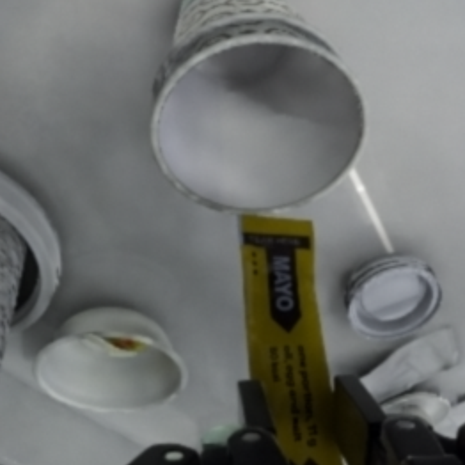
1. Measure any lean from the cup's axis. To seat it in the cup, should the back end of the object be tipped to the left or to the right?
right
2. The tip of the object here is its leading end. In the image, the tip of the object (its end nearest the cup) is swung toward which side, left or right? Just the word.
right
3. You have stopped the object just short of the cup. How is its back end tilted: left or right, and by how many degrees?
Left, 3°
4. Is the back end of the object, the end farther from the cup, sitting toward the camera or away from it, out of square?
Away from it
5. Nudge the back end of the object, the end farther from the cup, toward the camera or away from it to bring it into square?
Toward the camera
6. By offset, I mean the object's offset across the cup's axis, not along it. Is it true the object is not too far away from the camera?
No
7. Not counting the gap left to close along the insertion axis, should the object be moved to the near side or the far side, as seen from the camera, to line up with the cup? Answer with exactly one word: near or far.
near
